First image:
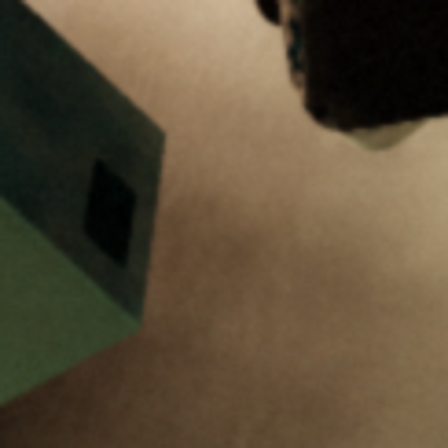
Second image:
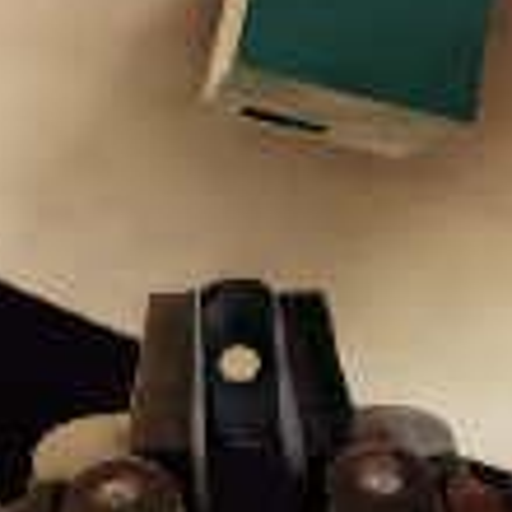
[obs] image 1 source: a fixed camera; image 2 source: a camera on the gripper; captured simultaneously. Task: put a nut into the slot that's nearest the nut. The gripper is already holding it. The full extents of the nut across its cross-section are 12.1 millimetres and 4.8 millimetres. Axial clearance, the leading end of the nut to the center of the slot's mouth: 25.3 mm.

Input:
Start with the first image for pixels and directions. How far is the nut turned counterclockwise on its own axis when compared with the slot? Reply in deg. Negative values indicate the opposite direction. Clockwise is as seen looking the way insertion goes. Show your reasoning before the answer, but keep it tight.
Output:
Across its leading end, its midline runs from (313, 108) to (346, 134)
Matched to the slot, that would run from (311, 105) to (348, 137)
So it's rolled about 15° counterclockwise
Answer: 15
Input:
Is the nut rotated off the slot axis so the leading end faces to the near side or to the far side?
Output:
Near side
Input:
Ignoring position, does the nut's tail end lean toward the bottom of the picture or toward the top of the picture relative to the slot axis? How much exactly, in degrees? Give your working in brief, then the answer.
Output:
Leading end at (329, 121)
10 mm back along its center line: (413, 54)
If it were straight, that would be at (418, 69)
The difference has a component of 16.0 px toward the top of the picture
At about 11.17 px/mm, that's 16.0 / 11.17 = 1.4 mm
Its tail end leans asin(1.4 / 10) = 8° that way, so its leading end points toward the bottom of the picture
Answer: 8° up
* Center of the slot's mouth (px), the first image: (110, 211)
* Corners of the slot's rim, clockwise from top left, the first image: (95, 154), (136, 192), (125, 271), (82, 232)
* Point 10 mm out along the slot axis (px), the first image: (186, 166)
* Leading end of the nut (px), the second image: (235, 279)
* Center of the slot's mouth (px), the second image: (284, 121)
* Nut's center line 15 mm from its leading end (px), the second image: (240, 377)
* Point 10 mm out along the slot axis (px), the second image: (271, 183)
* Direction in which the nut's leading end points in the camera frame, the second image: [-0.05, -0.95, 0.32]
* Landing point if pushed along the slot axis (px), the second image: (269, 121)
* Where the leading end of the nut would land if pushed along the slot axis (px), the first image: (126, 239)
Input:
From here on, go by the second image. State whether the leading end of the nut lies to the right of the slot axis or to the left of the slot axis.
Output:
Left
